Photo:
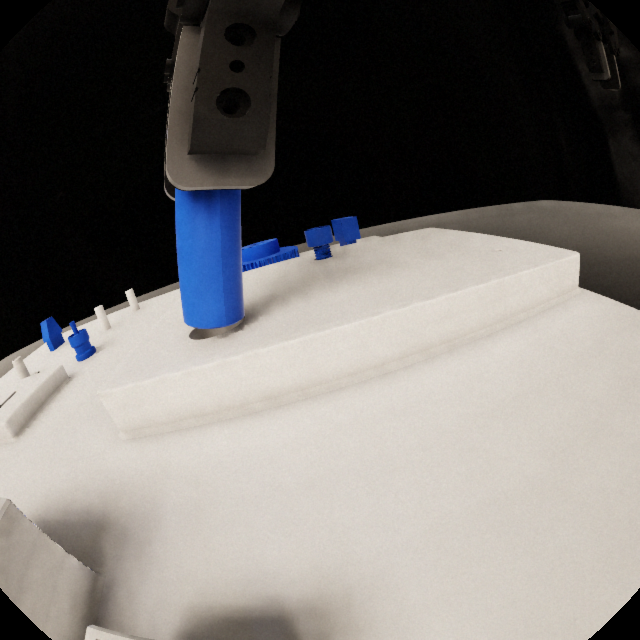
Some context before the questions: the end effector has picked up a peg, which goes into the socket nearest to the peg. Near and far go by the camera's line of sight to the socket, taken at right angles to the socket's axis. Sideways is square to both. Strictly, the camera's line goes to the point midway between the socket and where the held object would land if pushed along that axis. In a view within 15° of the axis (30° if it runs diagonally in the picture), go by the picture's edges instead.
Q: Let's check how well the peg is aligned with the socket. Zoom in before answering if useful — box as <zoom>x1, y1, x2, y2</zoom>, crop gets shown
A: <zoom>20, 150, 270, 400</zoom>
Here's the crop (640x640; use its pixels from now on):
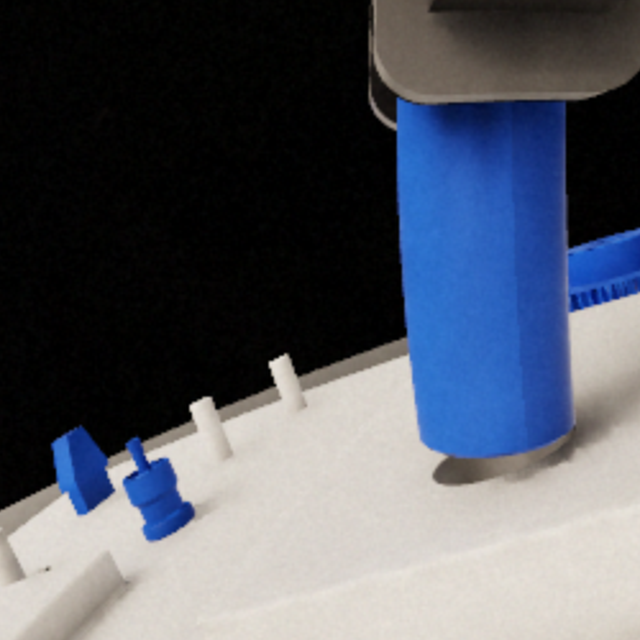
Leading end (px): [497, 431]
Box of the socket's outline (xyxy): [432, 416, 575, 484]
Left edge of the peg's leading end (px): [419, 441]
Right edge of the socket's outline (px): [574, 421]
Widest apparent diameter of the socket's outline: 151 px
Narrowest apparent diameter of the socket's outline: 44 px
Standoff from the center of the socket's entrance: 3.5 mm
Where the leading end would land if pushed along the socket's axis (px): [508, 462]

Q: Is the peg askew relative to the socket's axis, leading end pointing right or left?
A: Left

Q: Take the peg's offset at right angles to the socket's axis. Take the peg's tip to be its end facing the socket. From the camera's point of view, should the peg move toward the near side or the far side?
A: Toward the far side.

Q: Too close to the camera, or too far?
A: Too close.
